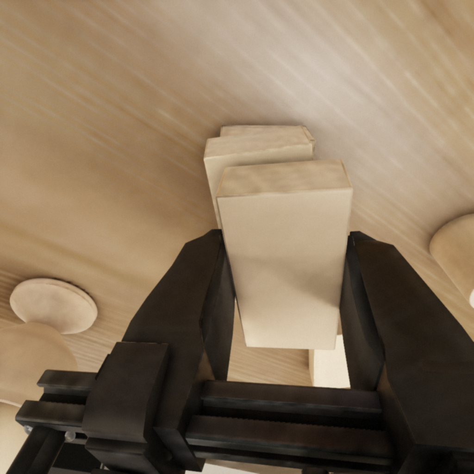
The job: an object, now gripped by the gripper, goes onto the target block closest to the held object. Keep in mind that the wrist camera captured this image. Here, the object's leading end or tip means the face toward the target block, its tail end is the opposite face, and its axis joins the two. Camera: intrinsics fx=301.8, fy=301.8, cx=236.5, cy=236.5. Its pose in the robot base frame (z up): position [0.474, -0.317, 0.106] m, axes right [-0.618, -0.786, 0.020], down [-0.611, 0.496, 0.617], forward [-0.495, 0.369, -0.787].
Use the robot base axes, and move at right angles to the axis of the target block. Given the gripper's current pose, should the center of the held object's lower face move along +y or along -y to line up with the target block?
+y
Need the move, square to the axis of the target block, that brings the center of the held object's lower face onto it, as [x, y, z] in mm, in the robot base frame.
[4.3, 3.9, 0.0]
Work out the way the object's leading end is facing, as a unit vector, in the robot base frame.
[-0.09, -0.11, -0.99]
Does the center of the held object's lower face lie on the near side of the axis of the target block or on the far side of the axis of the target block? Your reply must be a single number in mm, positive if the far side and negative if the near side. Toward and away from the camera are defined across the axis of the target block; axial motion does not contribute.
+2.2
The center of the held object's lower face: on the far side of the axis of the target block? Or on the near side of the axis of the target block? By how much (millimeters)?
2.2 mm to the far side
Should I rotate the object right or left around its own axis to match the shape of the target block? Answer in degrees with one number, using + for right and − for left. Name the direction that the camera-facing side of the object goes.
-0.2
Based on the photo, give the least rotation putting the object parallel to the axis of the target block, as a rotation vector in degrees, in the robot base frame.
[6, -5, 0]
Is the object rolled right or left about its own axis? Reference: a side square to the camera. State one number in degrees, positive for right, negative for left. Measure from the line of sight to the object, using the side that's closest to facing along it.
-1.9
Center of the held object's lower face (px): (285, 252)
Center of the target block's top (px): (266, 238)
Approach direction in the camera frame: [-0.02, -0.62, 0.79]
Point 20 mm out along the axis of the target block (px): (273, 284)
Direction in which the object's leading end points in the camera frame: [0.12, -0.61, 0.78]
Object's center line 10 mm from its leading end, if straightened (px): (290, 274)
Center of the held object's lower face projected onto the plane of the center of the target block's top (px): (283, 240)
